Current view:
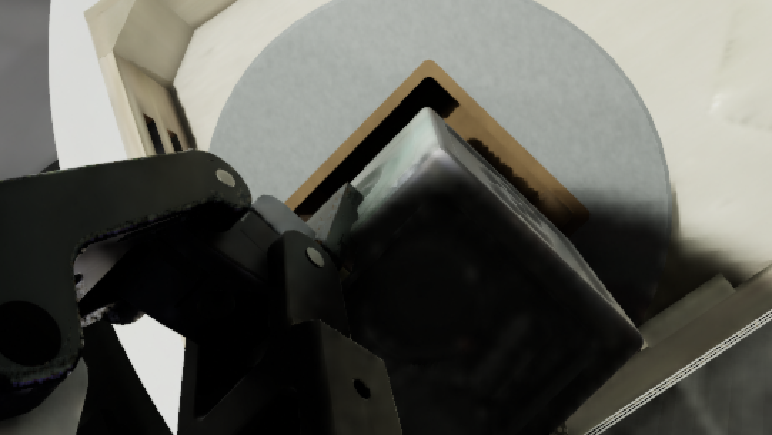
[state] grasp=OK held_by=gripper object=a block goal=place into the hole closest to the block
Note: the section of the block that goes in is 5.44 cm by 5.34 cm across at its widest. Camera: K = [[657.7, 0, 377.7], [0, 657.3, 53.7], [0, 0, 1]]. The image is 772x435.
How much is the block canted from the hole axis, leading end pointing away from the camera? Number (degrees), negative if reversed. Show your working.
Leading end at (428, 245)
50 mm back along its center line: (440, 338)
If it were straight, that would be at (422, 354)
The difference has a component of 17.1 px closer to the camera
At about 4.91 px/mm, that's 17.1 / 4.91 = 3.5 mm
Its rear end leans asin(3.5 / 50) = 4° that way, so its leading end points farther from the camera
=> +4
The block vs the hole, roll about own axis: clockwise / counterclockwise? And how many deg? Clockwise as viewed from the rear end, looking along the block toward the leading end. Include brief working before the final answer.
Across its leading end, its midline runs from (357, 316) to (499, 173)
Matched to the hole, that would run from (357, 316) to (499, 173)
So it's rolled about 0°
=> 0°
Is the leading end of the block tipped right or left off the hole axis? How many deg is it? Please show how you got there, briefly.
Leading end at (428, 245)
50 mm back along its center line: (440, 338)
If it were straight, that would be at (422, 354)
The difference has a component of 16.9 px right
At about 5.29 px/mm, that's 16.9 / 5.29 = 3.2 mm
Its rear end leans asin(3.2 / 50) = 4° that way, so its leading end points left
=> left, 4°
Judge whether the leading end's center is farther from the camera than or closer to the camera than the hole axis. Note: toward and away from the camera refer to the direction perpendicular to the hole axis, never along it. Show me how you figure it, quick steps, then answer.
Leading end at (428, 245), hole at (429, 214)
Gap along the axis ≈ 10.2 mm
Pushed straight in, it lands at (428, 230)
Its miss has a component of 16.3 px farther from the camera
Scale that way ≈ 3.42 px/mm
Offset = 16.3 / 3.42 = 4.8 mm
=> farther
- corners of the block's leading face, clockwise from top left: (426, 103), (572, 242), (429, 384), (285, 248)
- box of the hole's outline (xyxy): [289, 73, 575, 347]
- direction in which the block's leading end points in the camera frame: [0.03, -0.06, 1.00]
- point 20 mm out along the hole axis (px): (428, 243)
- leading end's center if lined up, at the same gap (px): (428, 228)
